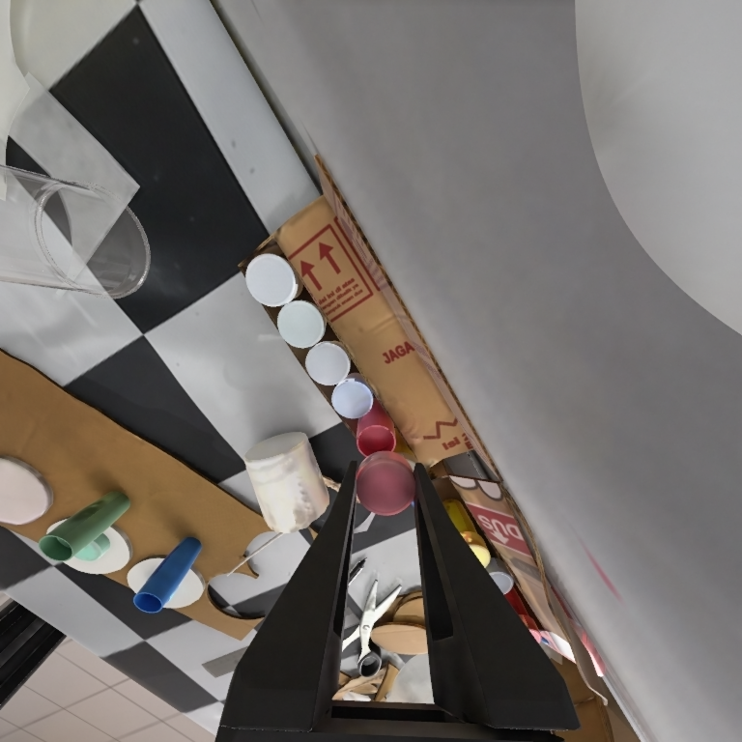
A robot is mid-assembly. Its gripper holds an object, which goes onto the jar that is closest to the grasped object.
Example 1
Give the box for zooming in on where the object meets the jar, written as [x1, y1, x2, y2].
[320, 400, 450, 530]
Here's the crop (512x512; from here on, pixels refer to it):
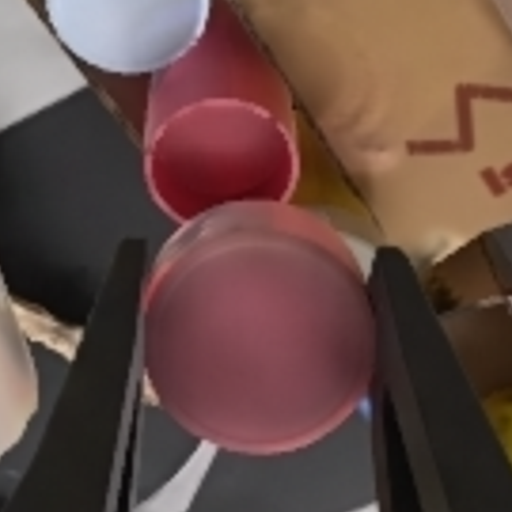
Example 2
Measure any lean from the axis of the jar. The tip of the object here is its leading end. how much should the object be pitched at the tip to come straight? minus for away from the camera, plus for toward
+11°
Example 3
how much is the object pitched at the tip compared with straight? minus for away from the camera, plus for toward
-11°
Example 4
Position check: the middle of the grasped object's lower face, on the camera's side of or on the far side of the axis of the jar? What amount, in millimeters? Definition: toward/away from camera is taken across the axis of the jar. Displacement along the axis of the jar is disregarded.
Far side, 3.7 mm
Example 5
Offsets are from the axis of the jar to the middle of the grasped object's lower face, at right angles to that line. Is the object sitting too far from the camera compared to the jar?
Yes
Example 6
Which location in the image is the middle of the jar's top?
[221, 167]
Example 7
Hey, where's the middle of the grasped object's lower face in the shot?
[256, 306]
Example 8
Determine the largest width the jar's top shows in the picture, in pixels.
154 px
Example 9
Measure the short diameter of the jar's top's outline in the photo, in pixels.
134 px
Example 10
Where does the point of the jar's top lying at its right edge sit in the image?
[299, 163]
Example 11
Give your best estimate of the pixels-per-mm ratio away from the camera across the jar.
5.4
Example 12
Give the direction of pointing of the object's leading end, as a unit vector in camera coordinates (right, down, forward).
[0.02, -0.09, 1.00]
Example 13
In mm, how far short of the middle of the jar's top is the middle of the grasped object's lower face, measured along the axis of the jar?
28.2 mm
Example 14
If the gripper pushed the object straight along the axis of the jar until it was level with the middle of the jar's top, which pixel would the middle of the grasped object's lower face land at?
[246, 186]
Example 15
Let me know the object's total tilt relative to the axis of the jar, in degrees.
11°
